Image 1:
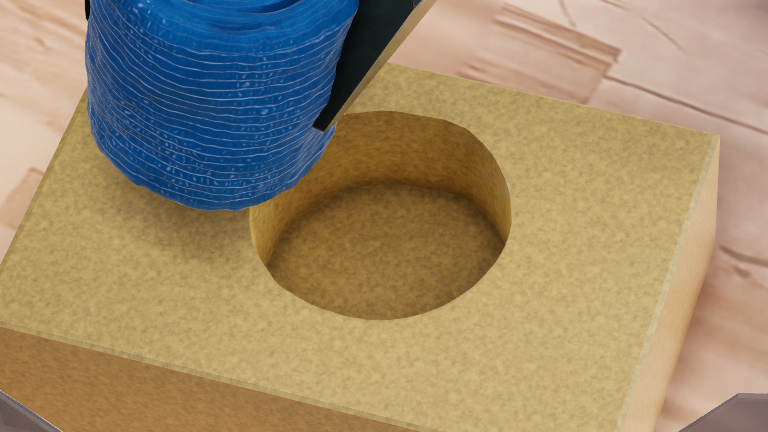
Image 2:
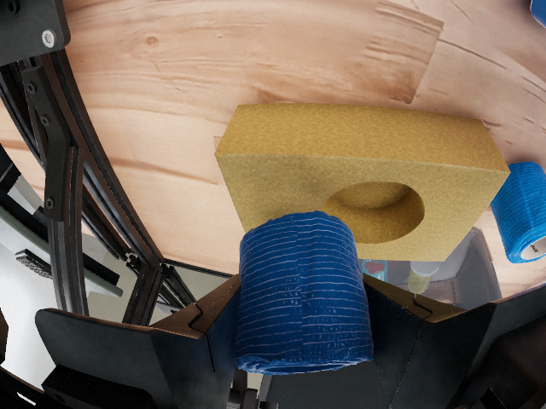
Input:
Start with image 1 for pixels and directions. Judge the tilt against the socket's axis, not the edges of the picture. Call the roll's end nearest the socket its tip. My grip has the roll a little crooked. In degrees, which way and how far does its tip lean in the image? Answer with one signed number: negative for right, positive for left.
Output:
10°
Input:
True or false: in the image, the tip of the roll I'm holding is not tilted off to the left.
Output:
False
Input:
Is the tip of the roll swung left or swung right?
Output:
It's swung left.
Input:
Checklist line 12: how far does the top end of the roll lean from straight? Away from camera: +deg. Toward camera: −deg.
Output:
-3°
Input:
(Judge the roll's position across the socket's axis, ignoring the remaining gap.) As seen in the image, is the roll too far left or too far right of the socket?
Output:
Too far left
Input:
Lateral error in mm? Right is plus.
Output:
-30.5 mm
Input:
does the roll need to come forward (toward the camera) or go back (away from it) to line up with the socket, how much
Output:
forward, 16.4 mm
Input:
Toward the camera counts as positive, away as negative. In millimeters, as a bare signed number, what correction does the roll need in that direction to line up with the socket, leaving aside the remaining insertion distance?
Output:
16.4
